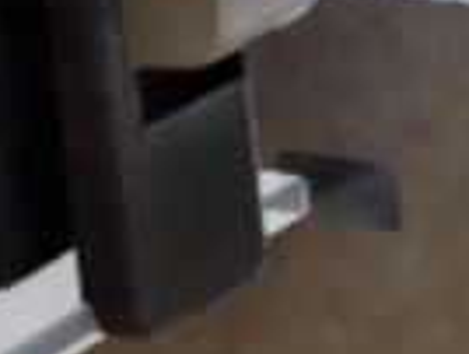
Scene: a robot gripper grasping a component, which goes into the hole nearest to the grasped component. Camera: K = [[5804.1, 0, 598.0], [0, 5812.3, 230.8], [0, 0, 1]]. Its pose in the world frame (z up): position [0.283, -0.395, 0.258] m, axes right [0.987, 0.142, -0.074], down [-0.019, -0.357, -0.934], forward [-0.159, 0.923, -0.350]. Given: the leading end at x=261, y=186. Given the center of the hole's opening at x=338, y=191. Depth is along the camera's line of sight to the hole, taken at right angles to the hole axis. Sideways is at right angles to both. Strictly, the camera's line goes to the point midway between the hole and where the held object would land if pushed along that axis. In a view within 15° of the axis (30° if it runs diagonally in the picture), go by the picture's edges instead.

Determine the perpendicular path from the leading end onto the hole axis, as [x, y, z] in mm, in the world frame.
[1.2, -0.5, -4.1]
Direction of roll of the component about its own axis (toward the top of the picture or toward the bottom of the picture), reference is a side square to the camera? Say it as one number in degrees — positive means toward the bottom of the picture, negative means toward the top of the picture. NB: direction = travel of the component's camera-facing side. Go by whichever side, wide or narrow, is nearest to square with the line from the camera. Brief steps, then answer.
Across its leading end, its midline runs from x=259, y=167 to x=263, y=205
Square to the camera, that would run from x=251, y=169 to x=271, y=203
So it's rolled about 32° toward the bottom of the picture
Answer: 32
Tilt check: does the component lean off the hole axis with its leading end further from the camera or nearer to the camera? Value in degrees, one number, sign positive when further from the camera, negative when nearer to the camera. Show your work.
If it were straight, the component would be seen about 42° from end-on
It's seen about 41° from end-on
Its back end leans 42 - 41 = 1° nearer to the camera, so its leading end points further from the camera
Answer: 1
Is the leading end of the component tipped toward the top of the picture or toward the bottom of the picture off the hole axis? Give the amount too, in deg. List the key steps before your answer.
Leading end at x=261, y=186
30 mm back along its center line: x=82, y=294
If it were straight, that would be at x=79, y=289
The difference has a component of 5.9 px toward the bottom of the picture
At about 10.5 px/mm, that's 5.9 / 10.5 = 0.6 mm
Its back end leans asin(0.6 / 30) = 1° that way, so its leading end points toward the top of the picture
Answer: 1 deg up
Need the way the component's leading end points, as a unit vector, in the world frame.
[0.40, 0.92, 0.01]
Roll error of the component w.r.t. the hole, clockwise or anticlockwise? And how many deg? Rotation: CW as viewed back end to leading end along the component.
1 deg clockwise
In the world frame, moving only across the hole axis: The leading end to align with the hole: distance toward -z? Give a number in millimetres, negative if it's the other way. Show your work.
Move toward the bottom of the picture ≈ 4.2 mm, along [0.47, -0.21, -0.86]
Move further from the camera ≈ 1.0 mm, along [-0.78, 0.35, -0.51]
z: 4.2 × -0.86 + 1.0 × -0.51 = -4.1 mm
Answer: 4.1
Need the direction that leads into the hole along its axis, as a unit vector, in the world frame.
[0.41, 0.91, 0.00]
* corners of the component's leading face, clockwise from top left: x=211, y=160, x=307, y=175, x=311, y=212, x=215, y=197
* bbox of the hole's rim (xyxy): [275, 148, 402, 233]
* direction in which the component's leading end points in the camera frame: [0.52, -0.35, 0.78]
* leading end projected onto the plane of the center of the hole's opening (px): x=324, y=150
